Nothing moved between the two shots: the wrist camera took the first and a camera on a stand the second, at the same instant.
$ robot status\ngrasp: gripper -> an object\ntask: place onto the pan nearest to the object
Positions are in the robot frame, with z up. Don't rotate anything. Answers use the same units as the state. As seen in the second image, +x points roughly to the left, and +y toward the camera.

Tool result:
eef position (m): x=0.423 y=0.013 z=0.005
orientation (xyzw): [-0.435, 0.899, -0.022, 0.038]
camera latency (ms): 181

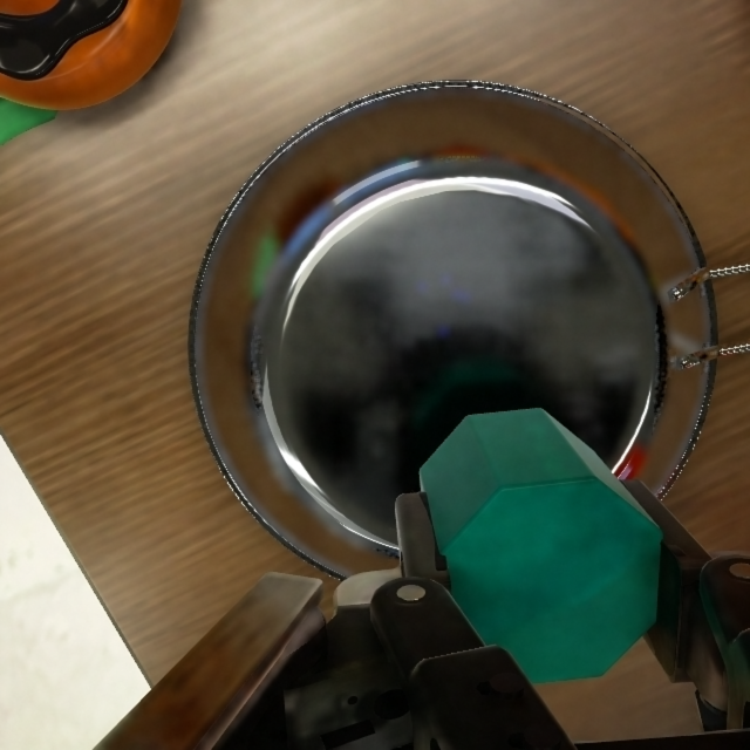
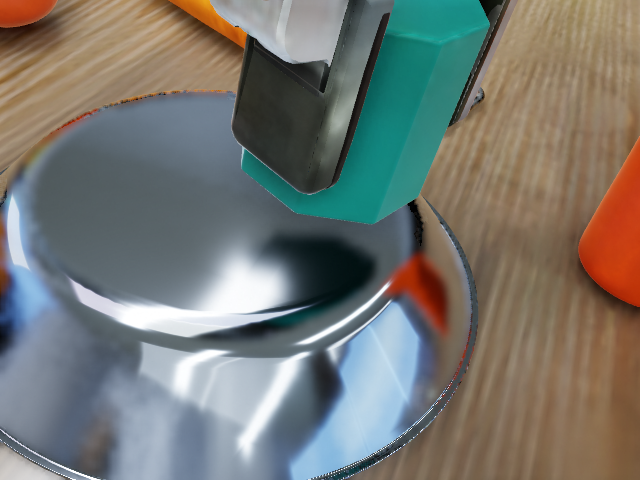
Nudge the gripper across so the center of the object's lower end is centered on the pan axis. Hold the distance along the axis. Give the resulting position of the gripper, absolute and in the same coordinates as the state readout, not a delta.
x=0.446 y=0.006 z=0.005
